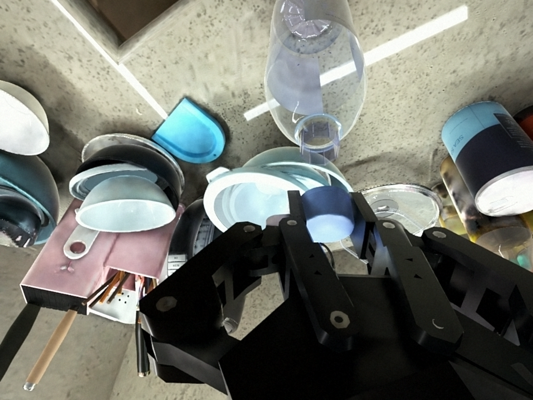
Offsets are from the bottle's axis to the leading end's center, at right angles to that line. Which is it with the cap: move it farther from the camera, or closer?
Move it closer to the camera, 13.4 mm.
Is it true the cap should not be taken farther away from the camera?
Yes
